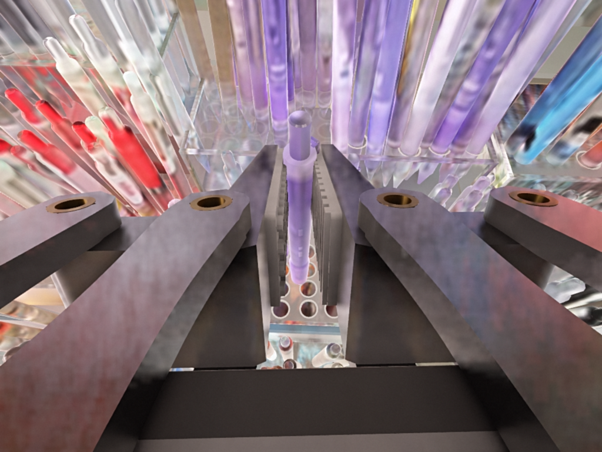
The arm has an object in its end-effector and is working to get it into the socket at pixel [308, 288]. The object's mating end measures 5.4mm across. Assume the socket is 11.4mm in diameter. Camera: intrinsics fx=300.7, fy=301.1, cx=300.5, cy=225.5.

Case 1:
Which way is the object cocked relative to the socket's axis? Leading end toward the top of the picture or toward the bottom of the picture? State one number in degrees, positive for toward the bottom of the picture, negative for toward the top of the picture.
0

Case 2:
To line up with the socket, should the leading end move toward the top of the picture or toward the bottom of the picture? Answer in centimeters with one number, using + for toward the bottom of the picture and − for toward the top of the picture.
-0.28

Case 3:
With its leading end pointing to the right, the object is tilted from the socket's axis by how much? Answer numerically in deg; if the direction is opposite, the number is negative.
0

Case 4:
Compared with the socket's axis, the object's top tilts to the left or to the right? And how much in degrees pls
0°
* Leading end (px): (299,283)
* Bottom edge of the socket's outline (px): (308,296)
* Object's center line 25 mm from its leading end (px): (299,272)
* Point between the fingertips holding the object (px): (299,181)
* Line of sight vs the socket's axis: 15°
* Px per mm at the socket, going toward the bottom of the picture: 1.3
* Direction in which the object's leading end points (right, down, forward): [-0.01, 0.46, 0.89]
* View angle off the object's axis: 16°
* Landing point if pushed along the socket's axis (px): (299,292)
